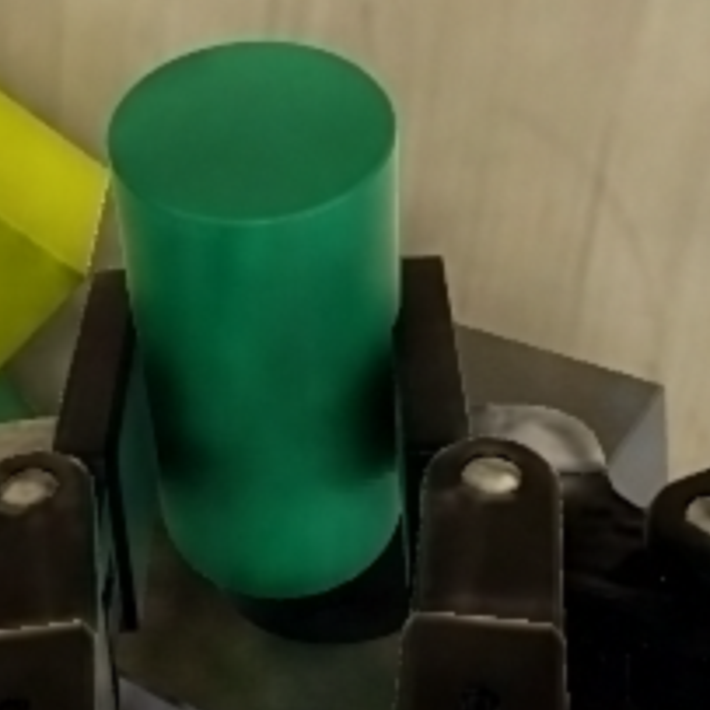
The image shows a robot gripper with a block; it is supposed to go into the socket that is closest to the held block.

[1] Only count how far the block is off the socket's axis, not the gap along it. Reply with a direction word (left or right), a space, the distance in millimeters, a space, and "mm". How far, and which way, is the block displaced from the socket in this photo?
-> left 6 mm
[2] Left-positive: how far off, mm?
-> 6 mm
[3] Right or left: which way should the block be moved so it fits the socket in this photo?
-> right
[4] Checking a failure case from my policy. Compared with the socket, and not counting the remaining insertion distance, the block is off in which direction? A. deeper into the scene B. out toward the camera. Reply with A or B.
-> A
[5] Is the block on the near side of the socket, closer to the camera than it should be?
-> No
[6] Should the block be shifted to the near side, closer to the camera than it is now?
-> Yes
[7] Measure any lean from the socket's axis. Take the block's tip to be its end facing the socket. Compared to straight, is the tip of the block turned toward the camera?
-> No
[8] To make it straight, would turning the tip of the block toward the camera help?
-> Yes
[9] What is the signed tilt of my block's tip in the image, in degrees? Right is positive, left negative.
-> -3°
